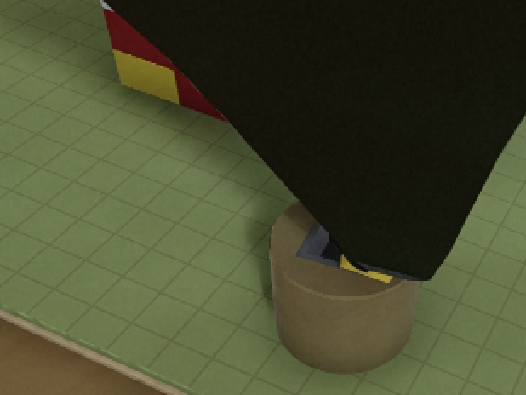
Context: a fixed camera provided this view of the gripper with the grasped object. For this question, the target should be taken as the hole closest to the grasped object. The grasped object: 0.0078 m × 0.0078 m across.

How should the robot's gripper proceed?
Roll the grasped object 3.2 degrees counterclockwise, as seen from its top. Shift the grasped object 4 mm left and 6 mm farther from the camera. Then guide it straight in.
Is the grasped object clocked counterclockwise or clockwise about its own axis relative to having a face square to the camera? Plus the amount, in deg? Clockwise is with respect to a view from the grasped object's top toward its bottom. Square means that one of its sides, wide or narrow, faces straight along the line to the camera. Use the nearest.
clockwise, 18.4 degrees
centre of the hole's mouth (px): [347, 240]
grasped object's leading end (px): [374, 258]
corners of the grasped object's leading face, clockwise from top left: [360, 235], [406, 250], [388, 283], [341, 267]
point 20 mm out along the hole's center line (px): [350, 139]
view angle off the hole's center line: 45.3 degrees
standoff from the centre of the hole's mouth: 2 mm
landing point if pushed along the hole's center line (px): [373, 268]
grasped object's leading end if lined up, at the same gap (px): [347, 230]
